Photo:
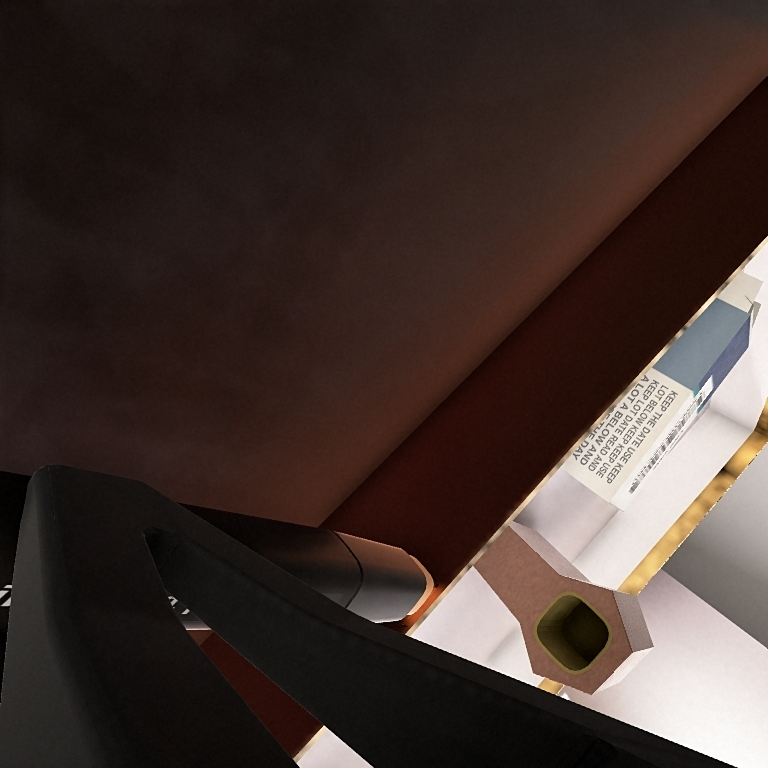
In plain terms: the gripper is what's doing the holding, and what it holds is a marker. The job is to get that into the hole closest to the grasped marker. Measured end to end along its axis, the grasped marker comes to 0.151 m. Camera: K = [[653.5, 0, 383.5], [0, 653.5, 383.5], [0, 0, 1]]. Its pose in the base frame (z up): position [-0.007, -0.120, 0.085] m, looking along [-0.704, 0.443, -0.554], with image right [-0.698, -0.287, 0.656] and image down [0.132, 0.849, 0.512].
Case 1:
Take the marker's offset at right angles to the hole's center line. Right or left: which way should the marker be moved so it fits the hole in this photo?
right
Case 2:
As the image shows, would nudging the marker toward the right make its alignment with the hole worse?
No
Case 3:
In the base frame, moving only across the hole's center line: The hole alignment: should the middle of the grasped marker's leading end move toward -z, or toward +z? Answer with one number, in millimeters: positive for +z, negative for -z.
+15
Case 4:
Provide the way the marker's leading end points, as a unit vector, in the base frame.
[-0.90, 0.44, 0.07]
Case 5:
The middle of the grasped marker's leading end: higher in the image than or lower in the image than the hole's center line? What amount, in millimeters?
11 mm higher
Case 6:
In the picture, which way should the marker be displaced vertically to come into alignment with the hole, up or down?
Down
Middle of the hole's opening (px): (571, 632)
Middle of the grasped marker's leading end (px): (410, 584)
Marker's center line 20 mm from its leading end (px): (355, 580)
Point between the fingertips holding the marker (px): (65, 536)
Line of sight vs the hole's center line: 13°
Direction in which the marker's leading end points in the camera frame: [0.55, 0.29, 0.79]
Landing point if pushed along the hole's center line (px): (538, 598)
